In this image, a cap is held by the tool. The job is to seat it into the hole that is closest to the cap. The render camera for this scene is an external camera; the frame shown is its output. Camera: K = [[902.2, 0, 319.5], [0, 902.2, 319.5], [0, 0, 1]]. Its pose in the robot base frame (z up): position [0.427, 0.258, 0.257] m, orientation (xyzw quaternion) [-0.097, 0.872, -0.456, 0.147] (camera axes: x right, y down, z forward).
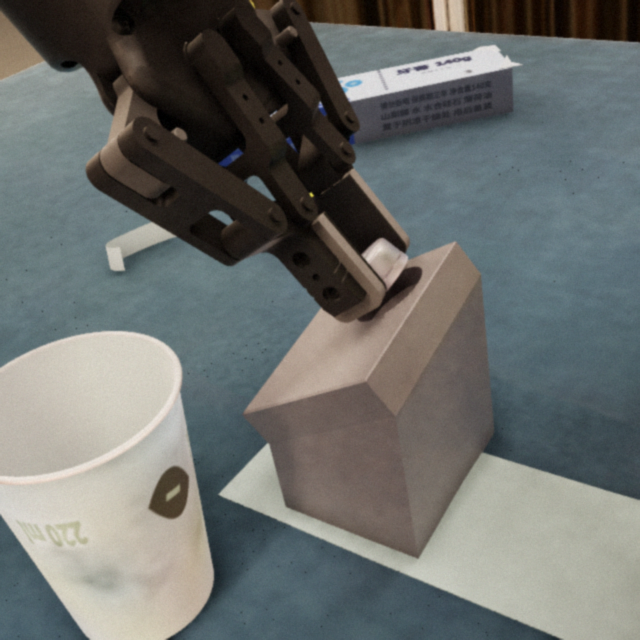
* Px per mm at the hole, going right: 2.7

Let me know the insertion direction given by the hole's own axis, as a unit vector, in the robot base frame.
[-0.50, 0.00, -0.86]
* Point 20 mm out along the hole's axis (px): (356, 253)
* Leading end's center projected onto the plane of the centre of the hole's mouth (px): (389, 293)
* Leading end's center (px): (383, 285)
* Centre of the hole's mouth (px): (388, 293)

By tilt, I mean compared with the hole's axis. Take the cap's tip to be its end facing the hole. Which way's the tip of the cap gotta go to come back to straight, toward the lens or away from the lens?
Away

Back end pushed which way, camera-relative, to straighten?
Toward the camera.

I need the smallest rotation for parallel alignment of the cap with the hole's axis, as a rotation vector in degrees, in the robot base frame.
[-1, -13, 1]
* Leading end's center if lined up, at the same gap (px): (382, 285)
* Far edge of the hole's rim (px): (381, 284)
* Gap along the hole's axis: 4 mm
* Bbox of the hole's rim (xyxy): [356, 266, 422, 321]
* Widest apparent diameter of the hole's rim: 82 px
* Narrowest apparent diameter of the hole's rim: 26 px
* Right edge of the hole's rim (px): (420, 268)

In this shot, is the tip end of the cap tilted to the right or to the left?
It's tilted to the right.

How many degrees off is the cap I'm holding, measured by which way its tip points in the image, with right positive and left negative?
11°
